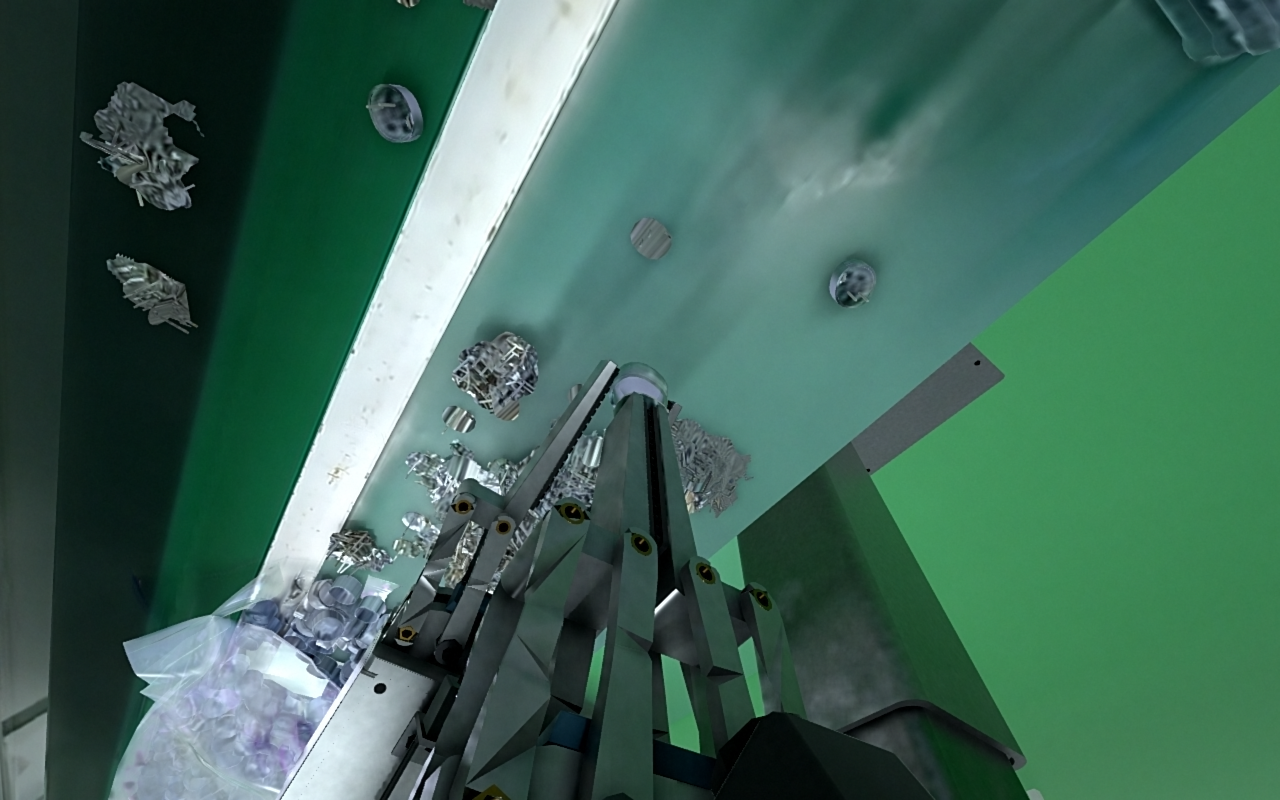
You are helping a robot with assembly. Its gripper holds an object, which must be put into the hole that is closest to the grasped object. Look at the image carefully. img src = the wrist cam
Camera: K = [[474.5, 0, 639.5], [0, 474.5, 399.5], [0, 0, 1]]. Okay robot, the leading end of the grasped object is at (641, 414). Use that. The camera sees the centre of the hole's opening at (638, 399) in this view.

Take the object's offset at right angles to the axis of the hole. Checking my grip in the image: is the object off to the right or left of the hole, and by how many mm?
Right, 2.1 mm
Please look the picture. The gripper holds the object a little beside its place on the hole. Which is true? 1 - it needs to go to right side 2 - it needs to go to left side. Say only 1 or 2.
2
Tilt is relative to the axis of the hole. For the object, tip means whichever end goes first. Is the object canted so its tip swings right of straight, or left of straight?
Left
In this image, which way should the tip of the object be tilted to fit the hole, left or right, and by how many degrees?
Right, 4.0 degrees
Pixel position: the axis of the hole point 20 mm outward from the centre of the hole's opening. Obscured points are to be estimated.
(635, 424)
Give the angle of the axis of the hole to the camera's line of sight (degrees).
31.2°
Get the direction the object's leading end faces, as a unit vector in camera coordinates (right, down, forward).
[-0.02, -0.50, 0.87]
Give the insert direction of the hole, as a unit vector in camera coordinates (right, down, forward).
[0.05, -0.52, 0.86]
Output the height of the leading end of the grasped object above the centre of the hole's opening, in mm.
12.6 mm
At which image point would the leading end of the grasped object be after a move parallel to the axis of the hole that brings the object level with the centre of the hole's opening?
(642, 399)
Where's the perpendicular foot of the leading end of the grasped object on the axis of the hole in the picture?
(636, 414)
